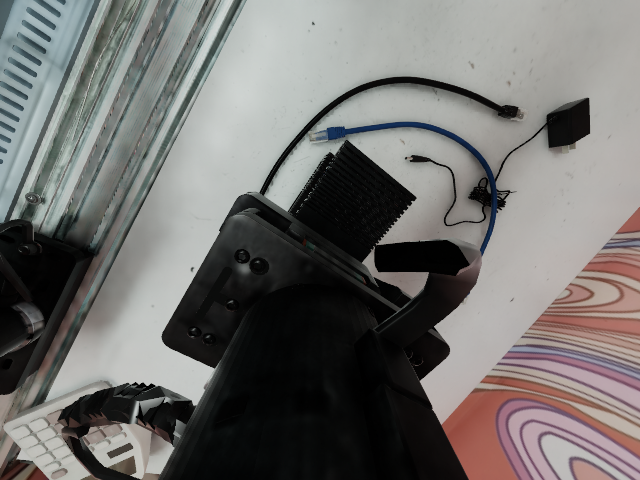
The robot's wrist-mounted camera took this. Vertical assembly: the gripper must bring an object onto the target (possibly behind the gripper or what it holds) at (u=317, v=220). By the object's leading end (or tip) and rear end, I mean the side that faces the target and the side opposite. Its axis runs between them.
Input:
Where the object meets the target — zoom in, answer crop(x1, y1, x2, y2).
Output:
crop(200, 70, 440, 310)
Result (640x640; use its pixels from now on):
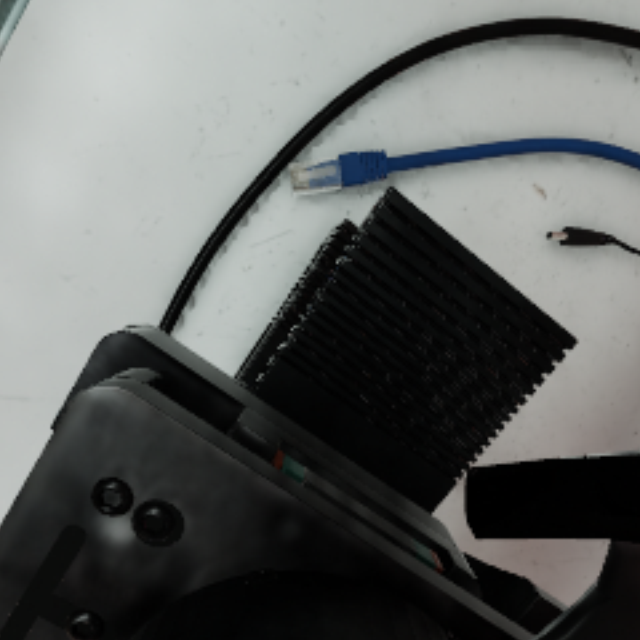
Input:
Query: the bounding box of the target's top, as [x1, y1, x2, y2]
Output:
[162, 215, 462, 559]
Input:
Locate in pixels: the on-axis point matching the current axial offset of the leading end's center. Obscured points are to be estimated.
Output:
[342, 430]
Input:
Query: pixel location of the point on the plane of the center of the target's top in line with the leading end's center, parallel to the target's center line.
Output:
[304, 413]
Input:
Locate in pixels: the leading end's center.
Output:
[330, 445]
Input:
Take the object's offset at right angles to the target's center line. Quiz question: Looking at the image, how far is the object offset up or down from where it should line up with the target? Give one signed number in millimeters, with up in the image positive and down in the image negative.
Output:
-5.1 mm
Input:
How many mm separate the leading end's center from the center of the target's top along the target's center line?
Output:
Unclear from nearly end-on: probably 37 to 61 mm. A side view would settle it.
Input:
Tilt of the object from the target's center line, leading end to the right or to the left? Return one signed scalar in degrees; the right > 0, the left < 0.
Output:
10
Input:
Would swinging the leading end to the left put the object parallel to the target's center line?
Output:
yes
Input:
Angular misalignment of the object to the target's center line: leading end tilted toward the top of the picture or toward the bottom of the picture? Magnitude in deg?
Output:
up, 2°
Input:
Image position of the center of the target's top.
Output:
[313, 402]
